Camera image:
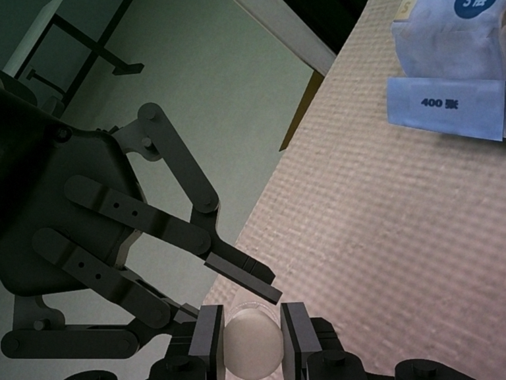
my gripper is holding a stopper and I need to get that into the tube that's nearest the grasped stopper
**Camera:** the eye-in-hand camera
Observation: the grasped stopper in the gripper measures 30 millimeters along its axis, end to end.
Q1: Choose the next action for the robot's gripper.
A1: It's lined up and straight, so push it straight in.
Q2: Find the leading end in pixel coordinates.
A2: (250, 332)
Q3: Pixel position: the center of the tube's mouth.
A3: (251, 329)
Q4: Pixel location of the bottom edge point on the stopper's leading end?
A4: (250, 356)
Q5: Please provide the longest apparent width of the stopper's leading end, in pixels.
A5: 48 px
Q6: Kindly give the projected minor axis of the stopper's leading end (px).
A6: 47 px
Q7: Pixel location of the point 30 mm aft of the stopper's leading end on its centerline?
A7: (252, 347)
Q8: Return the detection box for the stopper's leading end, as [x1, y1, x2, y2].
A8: [227, 307, 274, 356]
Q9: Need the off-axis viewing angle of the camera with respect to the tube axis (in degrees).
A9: 7°
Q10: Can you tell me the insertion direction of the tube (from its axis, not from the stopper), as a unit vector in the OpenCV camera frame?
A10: [-0.01, 0.15, 0.99]
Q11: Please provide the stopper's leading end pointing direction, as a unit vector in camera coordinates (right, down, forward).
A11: [-0.02, 0.12, 0.99]
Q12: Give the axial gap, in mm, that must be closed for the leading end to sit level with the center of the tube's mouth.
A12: Can't tell exactly from nearly end-on: about 0 to 10 mm. A side view would help.
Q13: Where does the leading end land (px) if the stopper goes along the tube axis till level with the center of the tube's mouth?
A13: (250, 330)
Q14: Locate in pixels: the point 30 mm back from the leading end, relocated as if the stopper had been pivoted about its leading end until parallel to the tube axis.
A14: (251, 344)
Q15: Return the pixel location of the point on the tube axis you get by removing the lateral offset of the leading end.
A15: (252, 331)
